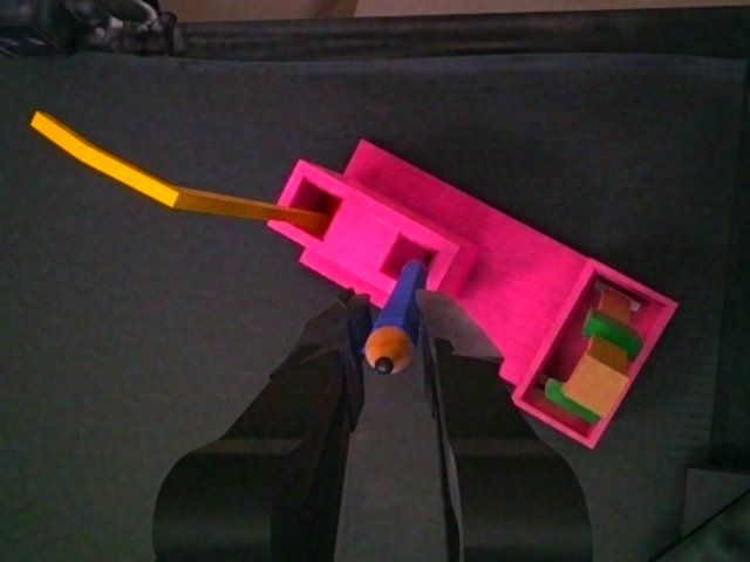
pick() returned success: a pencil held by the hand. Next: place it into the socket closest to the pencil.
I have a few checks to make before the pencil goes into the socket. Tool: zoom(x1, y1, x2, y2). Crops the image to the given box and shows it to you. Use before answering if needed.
zoom(350, 180, 510, 340)
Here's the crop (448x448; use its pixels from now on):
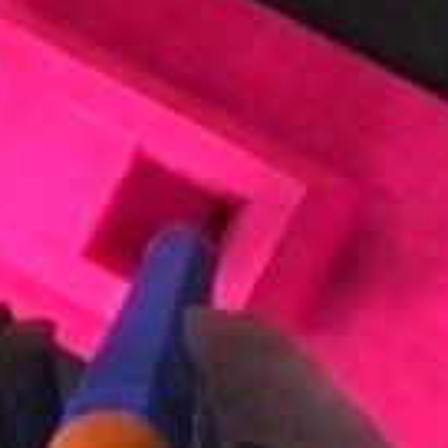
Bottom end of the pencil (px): [182, 255]
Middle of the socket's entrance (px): [163, 228]
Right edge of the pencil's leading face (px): [216, 254]
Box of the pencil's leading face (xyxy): [148, 221, 216, 288]
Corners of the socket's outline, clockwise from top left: [138, 143], [248, 203], [188, 315], [80, 254]
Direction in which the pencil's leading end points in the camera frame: [0.08, -0.10, 0.99]
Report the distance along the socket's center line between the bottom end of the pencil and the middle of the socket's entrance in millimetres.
Can't tell exactly when looking along the axis: probably 0 to 24 mm. A look from the side would settle it.
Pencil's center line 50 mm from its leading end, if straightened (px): [109, 260]
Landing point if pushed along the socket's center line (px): [188, 254]
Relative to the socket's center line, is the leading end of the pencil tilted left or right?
Left
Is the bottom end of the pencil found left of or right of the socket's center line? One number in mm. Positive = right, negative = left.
4.0
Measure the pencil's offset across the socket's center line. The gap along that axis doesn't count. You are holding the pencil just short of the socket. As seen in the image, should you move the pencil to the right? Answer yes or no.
No
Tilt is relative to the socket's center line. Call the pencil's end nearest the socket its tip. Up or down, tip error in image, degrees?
Up 4°
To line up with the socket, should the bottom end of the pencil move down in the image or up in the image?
Up
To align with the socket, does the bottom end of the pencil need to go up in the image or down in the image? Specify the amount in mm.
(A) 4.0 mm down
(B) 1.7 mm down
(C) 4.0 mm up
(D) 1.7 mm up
C
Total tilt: 10°
